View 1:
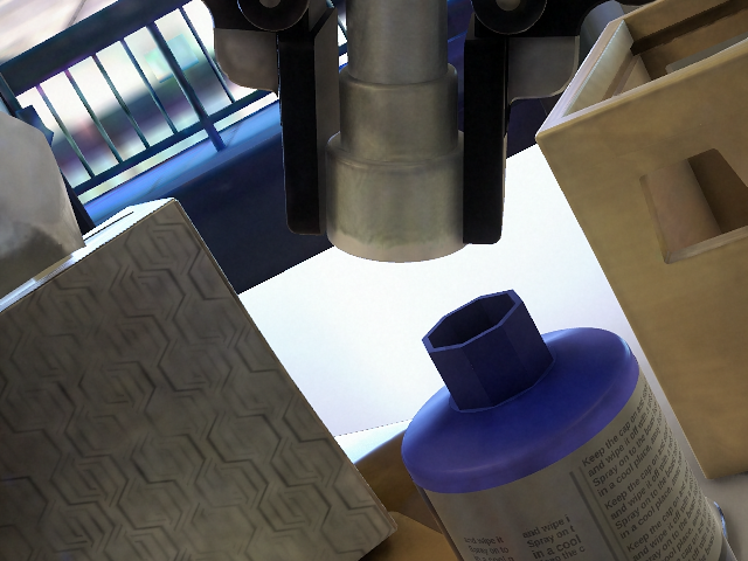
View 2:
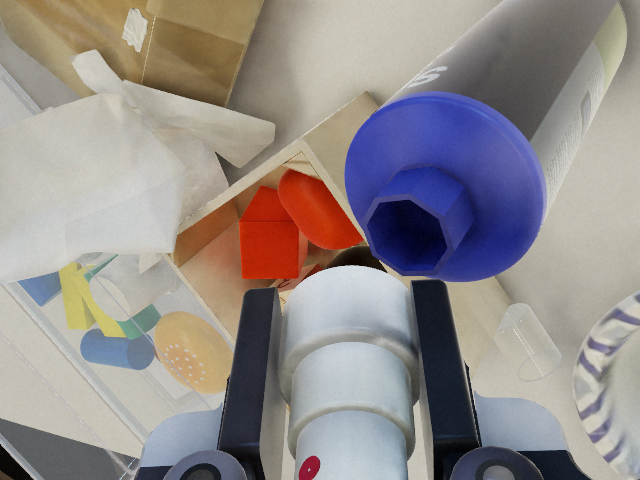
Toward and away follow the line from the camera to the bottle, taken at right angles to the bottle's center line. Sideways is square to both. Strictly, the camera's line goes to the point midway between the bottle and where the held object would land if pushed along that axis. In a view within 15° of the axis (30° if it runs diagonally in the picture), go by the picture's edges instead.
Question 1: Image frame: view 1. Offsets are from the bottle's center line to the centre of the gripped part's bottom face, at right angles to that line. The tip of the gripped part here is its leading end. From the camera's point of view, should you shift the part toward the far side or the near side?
The far side

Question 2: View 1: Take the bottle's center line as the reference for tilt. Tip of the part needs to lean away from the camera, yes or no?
No

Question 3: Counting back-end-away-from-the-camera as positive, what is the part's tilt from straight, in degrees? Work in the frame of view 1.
-12 degrees

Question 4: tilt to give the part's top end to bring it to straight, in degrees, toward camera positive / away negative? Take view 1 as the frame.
-12°

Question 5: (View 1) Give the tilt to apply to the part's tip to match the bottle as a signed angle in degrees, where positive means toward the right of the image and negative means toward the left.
+26°

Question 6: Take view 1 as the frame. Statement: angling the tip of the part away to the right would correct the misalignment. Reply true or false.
true

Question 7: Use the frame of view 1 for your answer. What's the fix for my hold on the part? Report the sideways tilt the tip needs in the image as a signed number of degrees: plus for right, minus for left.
26°

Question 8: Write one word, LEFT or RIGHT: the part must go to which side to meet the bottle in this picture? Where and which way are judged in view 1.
RIGHT

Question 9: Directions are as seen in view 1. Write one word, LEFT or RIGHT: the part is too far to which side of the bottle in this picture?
LEFT
